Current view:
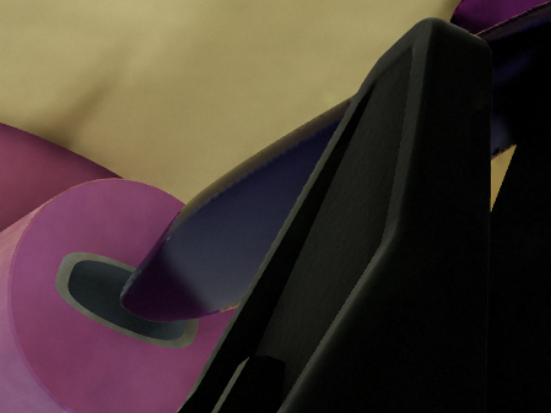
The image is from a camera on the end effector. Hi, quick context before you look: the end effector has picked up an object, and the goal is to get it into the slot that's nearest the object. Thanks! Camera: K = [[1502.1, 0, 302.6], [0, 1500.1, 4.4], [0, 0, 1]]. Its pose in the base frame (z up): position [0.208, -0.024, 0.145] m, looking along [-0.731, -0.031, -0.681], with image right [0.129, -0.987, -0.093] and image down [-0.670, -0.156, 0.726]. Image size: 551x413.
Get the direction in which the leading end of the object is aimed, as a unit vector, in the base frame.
[-0.91, 0.36, -0.22]
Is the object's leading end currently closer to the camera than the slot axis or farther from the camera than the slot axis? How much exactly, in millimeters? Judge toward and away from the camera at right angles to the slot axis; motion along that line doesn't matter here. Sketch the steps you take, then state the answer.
Leading end at (140, 307), slot at (129, 300)
Gap along the axis ≈ 6.8 mm
Pushed straight in, it lands at (118, 317)
Its miss has a component of 16.1 px closer to the camera
Scale that way ≈ 6.23 px/mm
Offset = 16.1 / 6.23 = 2.6 mm
Final answer: closer, 2.6 mm
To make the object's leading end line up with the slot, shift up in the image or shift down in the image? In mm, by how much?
up, 1.5 mm
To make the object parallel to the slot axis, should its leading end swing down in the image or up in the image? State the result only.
up
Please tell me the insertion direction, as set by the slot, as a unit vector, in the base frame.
[-0.87, 0.44, -0.21]
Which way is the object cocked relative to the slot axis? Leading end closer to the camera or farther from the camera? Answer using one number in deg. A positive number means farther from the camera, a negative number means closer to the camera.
4
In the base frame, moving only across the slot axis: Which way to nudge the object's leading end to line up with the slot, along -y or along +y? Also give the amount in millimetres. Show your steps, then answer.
Move down in the image ≈ -1.5 mm, along [-0.45, -0.55, 0.70]
Move farther from the camera ≈ 2.6 mm, along [-0.19, -0.71, -0.68]
y: -1.5 × -0.55 + 2.6 × -0.71 = -1.0 mm
Final answer: -y, 1.0 mm
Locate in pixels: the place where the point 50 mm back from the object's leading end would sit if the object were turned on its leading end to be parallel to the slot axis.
(334, 216)
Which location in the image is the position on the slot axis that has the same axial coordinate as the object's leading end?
(150, 290)
